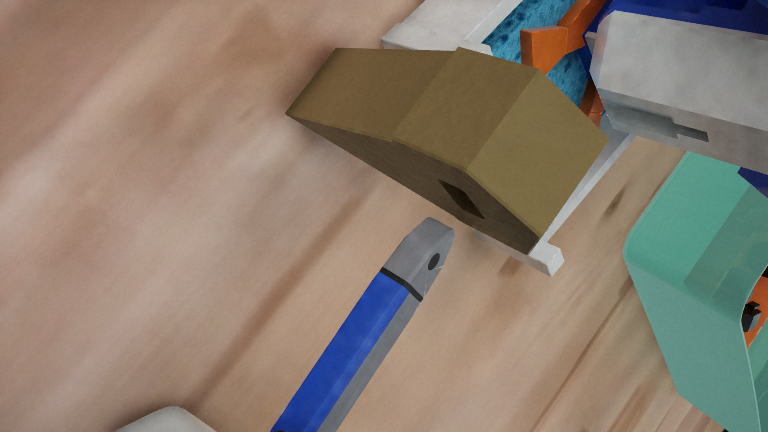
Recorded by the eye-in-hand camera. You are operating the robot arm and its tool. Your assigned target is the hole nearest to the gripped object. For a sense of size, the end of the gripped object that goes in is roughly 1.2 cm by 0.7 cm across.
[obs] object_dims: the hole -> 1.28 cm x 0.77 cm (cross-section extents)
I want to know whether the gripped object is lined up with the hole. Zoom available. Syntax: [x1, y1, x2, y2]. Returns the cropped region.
[220, 102, 550, 432]
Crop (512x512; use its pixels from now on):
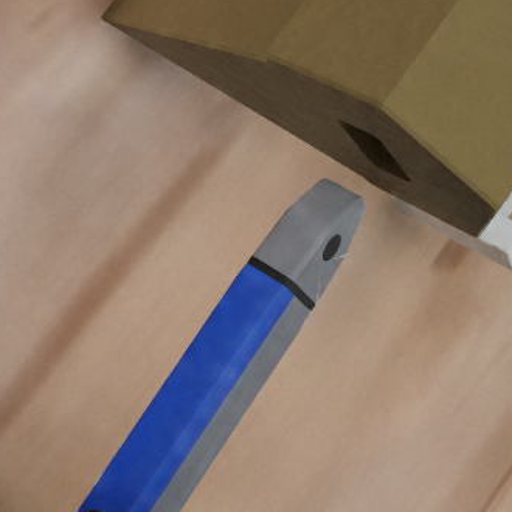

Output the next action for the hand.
Twist the gripped object 12 degrees counterclockwise, as seen from its back end. Move the gripped object 2 mm to the near side. Then slide it straight in.

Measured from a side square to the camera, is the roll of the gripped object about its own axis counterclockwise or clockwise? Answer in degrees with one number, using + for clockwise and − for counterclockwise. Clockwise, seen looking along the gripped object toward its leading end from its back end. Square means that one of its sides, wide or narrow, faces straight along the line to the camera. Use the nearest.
-25
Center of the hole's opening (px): (375,151)
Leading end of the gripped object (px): (345,189)
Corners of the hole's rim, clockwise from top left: (334,117), (378,137), (414,185), (372,164)
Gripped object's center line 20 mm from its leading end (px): (262,313)
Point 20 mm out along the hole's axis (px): (287,273)
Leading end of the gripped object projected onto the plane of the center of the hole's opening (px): (371,153)
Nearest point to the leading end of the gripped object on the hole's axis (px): (349,187)
